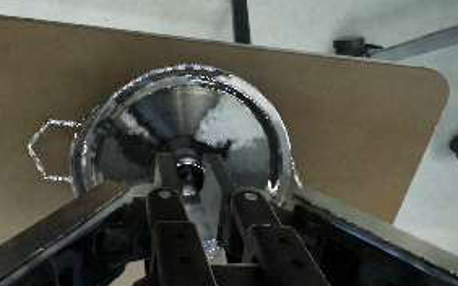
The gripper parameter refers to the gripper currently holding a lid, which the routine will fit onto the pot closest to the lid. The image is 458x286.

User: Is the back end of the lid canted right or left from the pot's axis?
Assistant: Right
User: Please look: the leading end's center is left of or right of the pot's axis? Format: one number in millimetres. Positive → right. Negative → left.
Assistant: 10.3
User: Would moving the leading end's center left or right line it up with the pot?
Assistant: Left
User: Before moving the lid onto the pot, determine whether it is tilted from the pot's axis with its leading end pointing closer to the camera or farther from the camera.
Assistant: Farther
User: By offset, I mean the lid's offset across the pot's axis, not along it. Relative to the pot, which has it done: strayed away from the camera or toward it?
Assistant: toward
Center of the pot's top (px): [164, 173]
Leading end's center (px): [184, 168]
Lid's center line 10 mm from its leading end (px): [186, 175]
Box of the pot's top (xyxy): [69, 78, 263, 252]
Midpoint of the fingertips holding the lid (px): [186, 172]
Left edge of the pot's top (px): [70, 183]
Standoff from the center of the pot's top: 10.0 mm
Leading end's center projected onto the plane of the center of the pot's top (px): [183, 159]
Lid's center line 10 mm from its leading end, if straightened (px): [186, 178]
